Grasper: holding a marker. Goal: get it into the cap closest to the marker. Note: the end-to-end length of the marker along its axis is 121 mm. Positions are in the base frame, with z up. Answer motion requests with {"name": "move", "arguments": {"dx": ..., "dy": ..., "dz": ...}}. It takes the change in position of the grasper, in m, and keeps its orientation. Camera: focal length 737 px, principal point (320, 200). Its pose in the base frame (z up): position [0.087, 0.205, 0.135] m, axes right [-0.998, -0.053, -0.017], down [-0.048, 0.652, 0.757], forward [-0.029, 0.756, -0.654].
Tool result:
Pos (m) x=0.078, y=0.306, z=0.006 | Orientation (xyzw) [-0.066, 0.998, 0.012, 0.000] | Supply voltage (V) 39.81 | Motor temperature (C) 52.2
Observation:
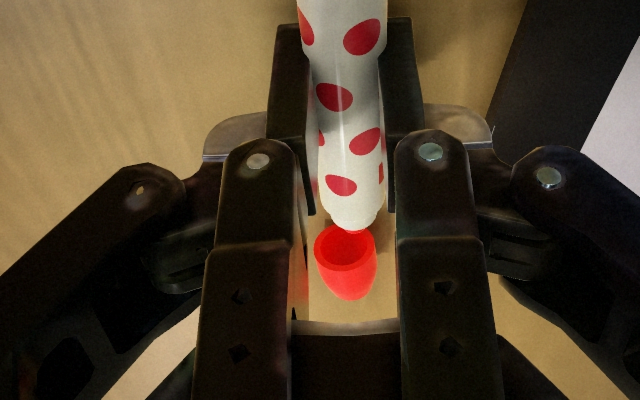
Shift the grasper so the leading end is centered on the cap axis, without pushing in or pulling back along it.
{"name": "move", "arguments": {"dx": 0.004, "dy": 0.001, "dz": 0.002}}
